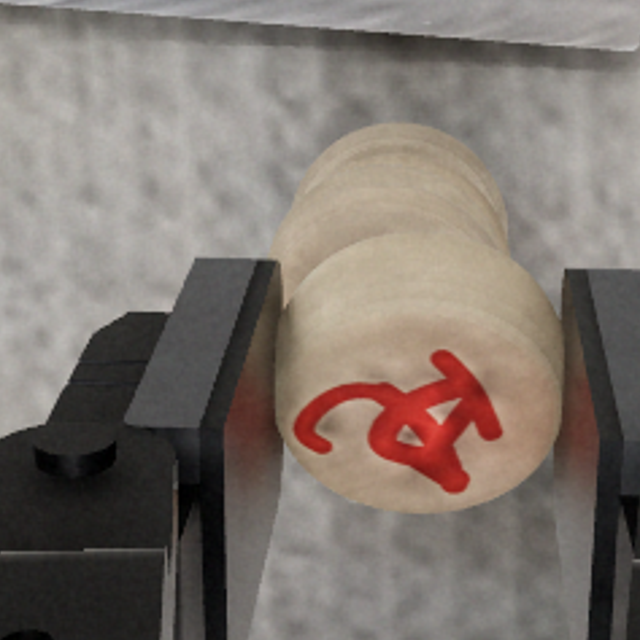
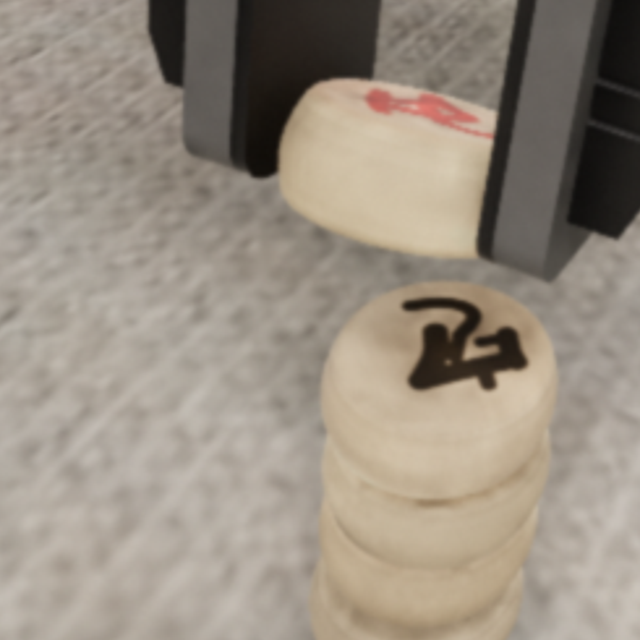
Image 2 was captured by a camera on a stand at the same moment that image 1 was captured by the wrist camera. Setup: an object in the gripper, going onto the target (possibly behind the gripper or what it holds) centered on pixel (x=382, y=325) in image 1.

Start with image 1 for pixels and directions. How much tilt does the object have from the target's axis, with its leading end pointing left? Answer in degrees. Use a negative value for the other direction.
4

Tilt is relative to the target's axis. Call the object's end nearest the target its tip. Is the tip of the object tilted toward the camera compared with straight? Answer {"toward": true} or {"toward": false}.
{"toward": true}

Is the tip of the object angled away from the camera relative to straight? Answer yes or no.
no

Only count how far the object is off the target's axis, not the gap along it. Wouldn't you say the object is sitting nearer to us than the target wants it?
Yes

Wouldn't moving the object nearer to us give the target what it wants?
No
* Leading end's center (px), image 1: x=421, y=332
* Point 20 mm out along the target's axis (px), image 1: x=370, y=387
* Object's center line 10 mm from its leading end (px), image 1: x=418, y=411
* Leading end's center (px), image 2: x=400, y=219
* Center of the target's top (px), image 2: x=446, y=347
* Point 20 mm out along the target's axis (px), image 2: x=464, y=201
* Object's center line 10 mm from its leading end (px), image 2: x=428, y=123
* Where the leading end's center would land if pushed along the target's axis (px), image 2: x=387, y=362
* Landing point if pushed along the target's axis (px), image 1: x=428, y=277

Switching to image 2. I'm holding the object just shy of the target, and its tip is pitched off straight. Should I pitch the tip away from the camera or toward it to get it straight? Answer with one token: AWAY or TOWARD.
AWAY

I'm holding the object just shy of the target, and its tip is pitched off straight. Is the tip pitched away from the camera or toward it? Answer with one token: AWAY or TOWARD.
TOWARD
